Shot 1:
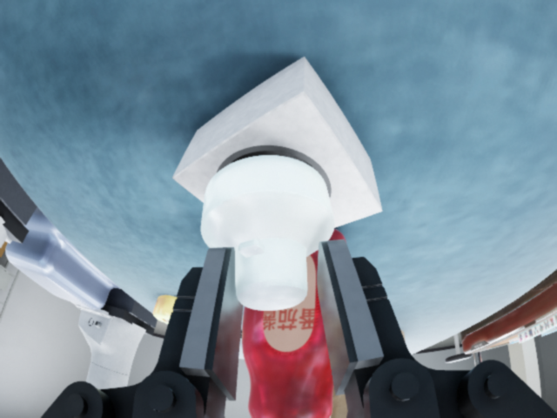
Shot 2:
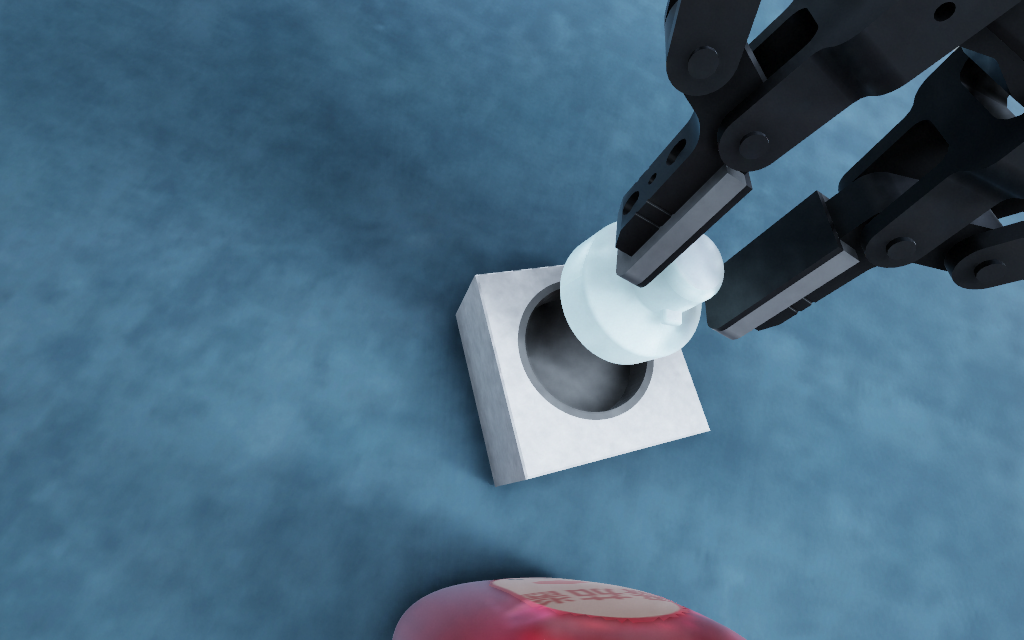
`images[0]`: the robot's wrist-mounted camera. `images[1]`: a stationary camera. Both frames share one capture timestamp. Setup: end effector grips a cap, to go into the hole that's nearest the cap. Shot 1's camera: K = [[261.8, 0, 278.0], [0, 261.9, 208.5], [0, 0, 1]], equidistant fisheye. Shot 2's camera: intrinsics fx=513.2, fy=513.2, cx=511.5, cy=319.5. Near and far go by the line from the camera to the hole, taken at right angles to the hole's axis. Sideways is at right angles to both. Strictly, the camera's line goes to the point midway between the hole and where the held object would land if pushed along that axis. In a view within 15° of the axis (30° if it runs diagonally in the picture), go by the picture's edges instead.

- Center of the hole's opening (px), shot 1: (272, 192)
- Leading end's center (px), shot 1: (266, 200)
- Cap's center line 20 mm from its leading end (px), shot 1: (269, 252)
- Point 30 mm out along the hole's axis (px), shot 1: (263, 256)
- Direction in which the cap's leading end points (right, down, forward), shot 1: [-0.07, -0.80, 0.59]
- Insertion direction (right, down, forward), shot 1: [0.09, -0.77, 0.63]
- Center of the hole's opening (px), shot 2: (588, 346)
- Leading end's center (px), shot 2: (617, 299)
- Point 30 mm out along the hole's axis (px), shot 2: (632, 313)
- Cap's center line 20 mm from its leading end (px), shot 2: (658, 280)
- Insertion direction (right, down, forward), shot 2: [-0.28, 0.35, 0.90]
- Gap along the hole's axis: 15 mm
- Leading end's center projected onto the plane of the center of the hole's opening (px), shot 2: (597, 316)
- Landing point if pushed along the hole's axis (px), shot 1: (270, 171)
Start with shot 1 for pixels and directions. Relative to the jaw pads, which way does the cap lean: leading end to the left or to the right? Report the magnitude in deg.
1.3° left
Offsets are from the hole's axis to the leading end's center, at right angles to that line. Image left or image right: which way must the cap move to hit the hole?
Image right
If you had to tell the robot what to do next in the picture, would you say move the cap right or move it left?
I'd say move it right.
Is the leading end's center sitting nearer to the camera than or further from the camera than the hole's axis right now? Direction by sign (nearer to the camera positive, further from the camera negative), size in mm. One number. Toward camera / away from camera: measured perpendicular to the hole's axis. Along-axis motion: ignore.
12
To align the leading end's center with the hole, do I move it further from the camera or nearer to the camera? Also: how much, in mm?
12 mm further
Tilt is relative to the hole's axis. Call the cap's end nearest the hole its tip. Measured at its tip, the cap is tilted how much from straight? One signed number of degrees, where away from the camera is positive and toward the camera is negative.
-1.7°
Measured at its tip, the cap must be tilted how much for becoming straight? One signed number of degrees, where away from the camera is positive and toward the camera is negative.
+1.7°
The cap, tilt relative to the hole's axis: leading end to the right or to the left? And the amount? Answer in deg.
9.3° left
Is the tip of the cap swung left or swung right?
It's swung left.
